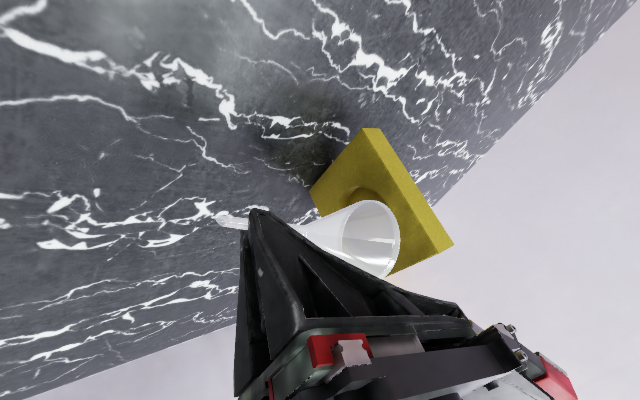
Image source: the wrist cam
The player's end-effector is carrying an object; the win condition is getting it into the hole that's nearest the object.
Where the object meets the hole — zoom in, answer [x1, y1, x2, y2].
[170, 10, 560, 400]
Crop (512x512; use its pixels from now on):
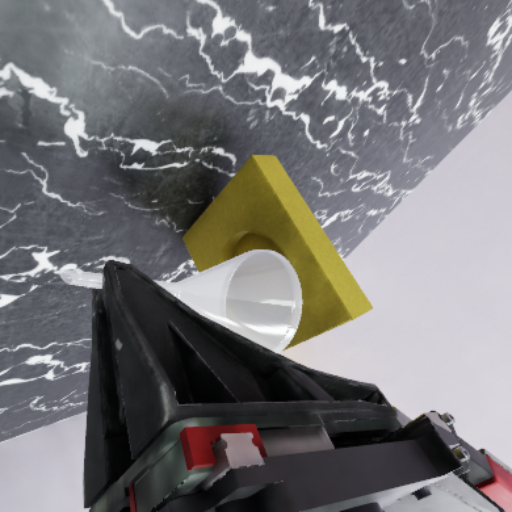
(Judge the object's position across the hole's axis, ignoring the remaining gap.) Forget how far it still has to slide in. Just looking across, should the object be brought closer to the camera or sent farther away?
farther away
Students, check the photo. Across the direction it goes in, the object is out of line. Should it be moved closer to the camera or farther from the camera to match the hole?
Farther
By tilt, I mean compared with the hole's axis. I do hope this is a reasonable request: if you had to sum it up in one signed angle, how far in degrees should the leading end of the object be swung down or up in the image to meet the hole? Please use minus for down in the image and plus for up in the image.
+19.4°
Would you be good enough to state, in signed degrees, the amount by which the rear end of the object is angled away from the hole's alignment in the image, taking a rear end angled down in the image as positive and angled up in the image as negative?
-19.4°
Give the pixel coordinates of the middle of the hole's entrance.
[252, 280]
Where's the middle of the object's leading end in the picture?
[258, 302]
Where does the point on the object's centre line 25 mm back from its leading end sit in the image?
[224, 298]
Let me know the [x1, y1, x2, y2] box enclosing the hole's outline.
[218, 230, 295, 330]
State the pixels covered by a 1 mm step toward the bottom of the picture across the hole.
1.6
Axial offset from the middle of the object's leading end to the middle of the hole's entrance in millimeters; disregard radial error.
11 mm
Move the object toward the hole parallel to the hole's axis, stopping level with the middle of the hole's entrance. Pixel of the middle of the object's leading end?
[271, 298]
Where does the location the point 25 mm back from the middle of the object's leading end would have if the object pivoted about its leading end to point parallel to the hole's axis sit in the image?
[226, 314]
